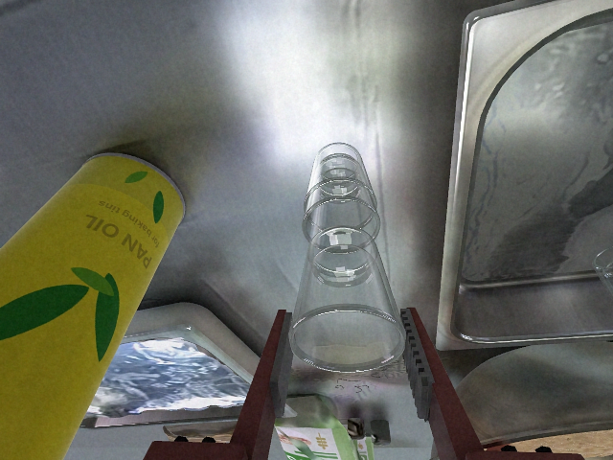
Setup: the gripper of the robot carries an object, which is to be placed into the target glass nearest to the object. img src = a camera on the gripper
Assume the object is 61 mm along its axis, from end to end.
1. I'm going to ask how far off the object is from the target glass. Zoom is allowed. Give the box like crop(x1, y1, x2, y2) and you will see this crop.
crop(180, 140, 490, 450)
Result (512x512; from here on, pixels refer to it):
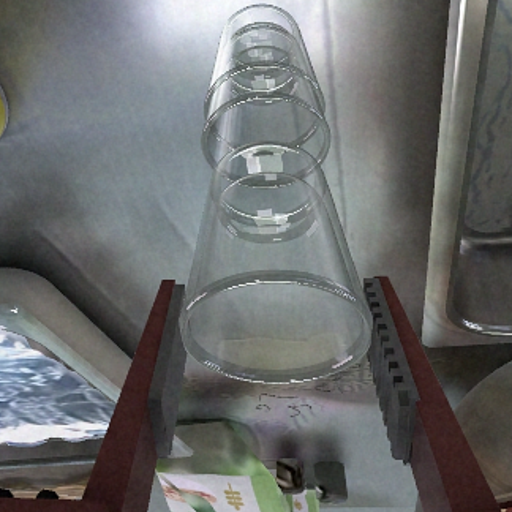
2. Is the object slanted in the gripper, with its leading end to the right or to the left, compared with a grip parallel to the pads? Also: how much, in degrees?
1 degree left
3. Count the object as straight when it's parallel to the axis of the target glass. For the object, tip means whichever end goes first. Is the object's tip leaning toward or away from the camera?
It's leaning away from the camera.
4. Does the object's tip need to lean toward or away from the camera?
It needs to lean toward the camera.
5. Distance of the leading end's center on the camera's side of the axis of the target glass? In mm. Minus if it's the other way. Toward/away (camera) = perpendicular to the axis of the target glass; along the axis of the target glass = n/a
7.9
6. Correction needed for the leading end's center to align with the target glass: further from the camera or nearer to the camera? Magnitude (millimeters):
7.9 mm further
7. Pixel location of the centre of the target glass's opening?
[265, 146]
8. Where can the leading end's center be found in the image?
[266, 182]
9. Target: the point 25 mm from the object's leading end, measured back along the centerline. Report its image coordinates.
[269, 236]
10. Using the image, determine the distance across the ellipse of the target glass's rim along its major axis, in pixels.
120
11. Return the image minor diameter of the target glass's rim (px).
86
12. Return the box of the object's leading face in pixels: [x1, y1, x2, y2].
[211, 138, 324, 220]
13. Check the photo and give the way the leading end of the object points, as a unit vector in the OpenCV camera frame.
[0.05, -0.64, 0.77]
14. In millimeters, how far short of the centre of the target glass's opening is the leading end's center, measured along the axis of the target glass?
26.5 mm
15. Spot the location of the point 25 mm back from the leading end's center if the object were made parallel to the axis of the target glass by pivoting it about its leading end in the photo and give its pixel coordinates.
[269, 240]
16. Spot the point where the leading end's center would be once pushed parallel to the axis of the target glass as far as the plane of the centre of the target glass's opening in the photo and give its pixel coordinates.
[264, 132]
